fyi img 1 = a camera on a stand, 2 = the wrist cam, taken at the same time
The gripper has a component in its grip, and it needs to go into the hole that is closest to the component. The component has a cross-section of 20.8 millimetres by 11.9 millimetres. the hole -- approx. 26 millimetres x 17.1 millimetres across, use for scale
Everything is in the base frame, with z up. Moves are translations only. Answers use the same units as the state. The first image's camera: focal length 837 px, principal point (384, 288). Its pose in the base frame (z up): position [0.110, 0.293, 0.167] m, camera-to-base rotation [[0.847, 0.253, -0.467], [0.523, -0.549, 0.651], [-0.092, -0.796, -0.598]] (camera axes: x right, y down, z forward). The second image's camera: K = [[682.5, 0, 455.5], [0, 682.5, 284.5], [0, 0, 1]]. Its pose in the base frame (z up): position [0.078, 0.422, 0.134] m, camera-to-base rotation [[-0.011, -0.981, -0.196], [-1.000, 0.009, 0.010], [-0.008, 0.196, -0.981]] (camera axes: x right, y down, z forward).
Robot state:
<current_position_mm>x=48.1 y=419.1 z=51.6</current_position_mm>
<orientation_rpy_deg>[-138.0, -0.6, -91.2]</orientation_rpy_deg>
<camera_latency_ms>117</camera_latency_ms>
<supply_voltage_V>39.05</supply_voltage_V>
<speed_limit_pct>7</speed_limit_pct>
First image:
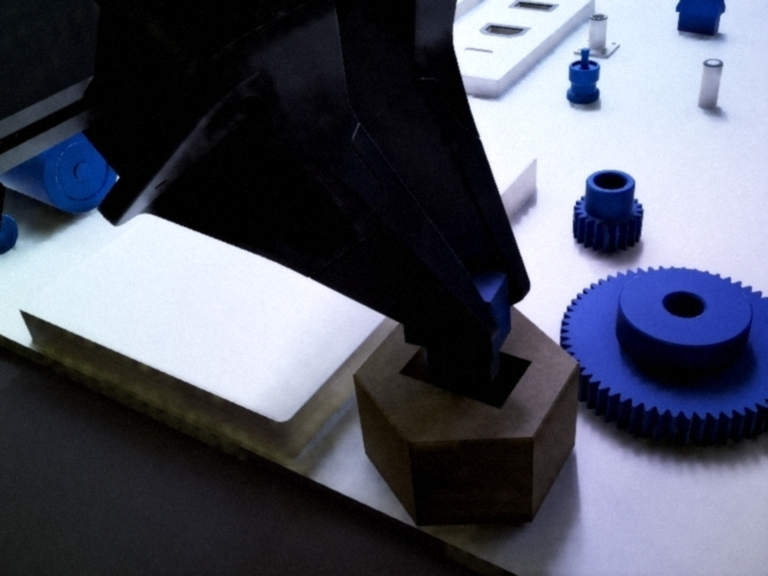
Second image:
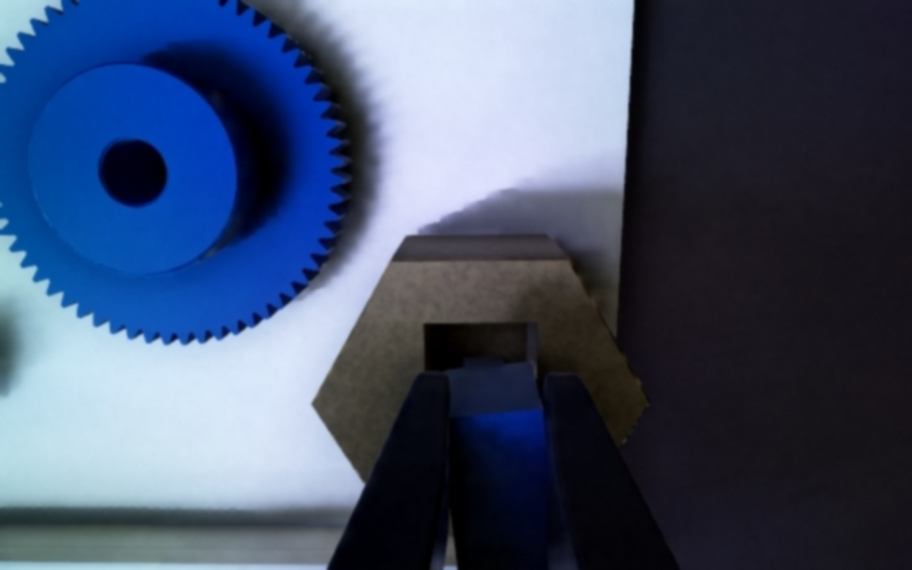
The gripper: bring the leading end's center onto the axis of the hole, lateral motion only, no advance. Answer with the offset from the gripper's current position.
x=0.1 y=2.2 z=0.0
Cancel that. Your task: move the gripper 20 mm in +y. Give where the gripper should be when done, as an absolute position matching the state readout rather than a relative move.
x=48.1 y=439.1 z=51.6
